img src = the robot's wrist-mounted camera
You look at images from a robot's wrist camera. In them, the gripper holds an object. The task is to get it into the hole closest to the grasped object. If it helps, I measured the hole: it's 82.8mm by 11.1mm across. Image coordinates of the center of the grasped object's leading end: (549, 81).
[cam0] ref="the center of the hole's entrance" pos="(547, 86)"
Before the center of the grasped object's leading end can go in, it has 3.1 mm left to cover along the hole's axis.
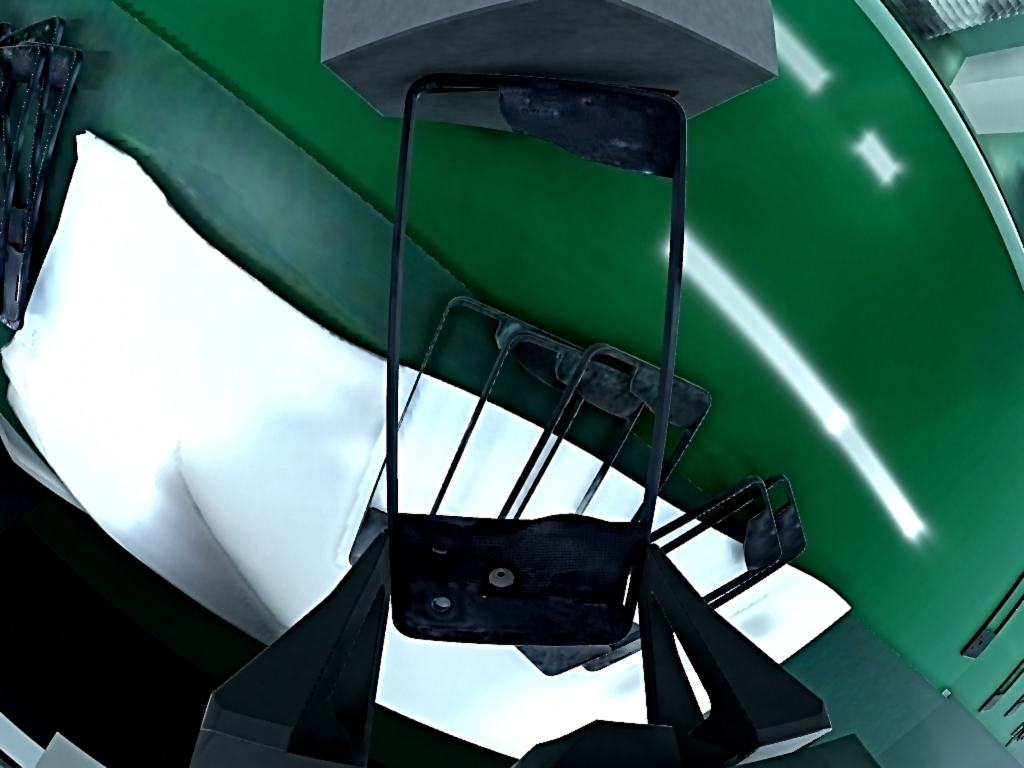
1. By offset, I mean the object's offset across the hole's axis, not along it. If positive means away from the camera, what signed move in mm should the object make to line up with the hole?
+16 mm
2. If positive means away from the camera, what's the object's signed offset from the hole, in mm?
-16 mm
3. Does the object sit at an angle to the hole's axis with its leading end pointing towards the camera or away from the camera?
away
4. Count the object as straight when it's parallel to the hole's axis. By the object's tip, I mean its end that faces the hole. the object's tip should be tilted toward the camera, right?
yes
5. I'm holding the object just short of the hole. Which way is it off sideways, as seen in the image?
Right.
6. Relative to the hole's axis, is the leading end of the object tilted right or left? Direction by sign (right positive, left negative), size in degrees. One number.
4
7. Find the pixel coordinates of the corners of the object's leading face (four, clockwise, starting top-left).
(419, 71), (676, 94), (669, 102), (423, 80)
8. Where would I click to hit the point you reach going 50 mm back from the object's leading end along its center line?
(539, 253)
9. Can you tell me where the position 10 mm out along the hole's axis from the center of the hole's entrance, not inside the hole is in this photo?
(548, 116)
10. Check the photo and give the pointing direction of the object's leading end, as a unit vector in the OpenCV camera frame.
[0.06, -0.98, -0.17]
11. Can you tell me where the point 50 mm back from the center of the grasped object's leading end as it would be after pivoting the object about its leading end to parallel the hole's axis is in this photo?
(551, 254)
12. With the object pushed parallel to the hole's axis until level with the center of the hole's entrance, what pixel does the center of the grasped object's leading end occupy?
(549, 71)
